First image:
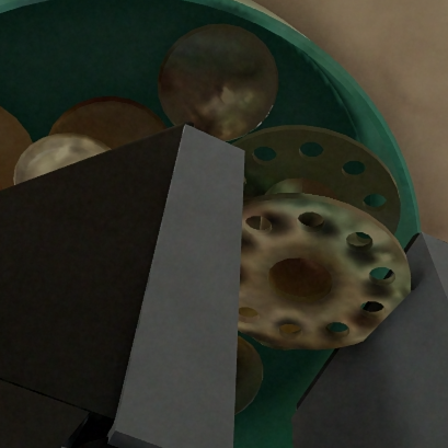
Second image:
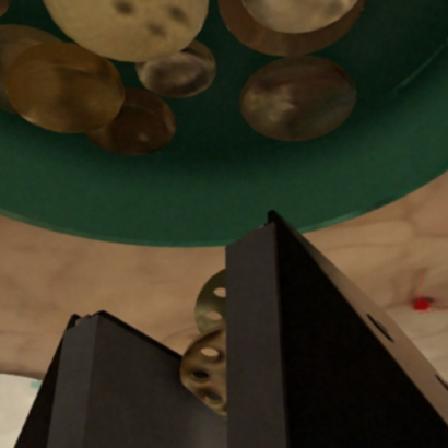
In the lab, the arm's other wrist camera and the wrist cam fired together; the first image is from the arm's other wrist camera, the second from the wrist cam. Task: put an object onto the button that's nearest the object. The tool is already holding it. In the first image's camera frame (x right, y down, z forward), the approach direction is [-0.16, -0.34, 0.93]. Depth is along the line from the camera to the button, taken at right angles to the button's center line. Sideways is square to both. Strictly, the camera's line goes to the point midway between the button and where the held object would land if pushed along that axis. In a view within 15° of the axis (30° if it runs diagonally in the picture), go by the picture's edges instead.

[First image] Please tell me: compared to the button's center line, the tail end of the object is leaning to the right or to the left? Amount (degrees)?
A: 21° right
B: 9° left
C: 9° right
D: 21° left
D
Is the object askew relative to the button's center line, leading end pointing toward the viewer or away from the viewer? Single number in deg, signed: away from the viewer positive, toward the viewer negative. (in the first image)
-9
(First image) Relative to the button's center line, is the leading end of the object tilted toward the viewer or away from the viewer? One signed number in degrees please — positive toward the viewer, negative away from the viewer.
9
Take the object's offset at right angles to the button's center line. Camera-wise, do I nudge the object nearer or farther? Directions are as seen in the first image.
nearer
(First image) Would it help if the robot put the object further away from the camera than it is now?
No
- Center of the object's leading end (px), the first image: (301, 203)
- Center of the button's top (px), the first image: (219, 86)
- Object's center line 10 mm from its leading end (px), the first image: (295, 272)
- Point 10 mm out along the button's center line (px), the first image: (228, 106)
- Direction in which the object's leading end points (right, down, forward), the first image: [0.11, -0.60, 0.79]
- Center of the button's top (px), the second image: (298, 107)
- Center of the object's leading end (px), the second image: (269, 315)
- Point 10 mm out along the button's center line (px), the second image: (302, 161)
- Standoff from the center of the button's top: 33.5 mm
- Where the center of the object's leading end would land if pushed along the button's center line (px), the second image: (260, 118)
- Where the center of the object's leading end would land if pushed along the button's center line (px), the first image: (251, 111)
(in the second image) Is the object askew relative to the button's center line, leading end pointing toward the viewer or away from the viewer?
Away
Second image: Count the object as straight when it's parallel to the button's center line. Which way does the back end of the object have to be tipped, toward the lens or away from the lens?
Away from the lens
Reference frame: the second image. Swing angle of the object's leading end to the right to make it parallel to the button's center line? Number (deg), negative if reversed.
-6
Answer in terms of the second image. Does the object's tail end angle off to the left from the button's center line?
Yes
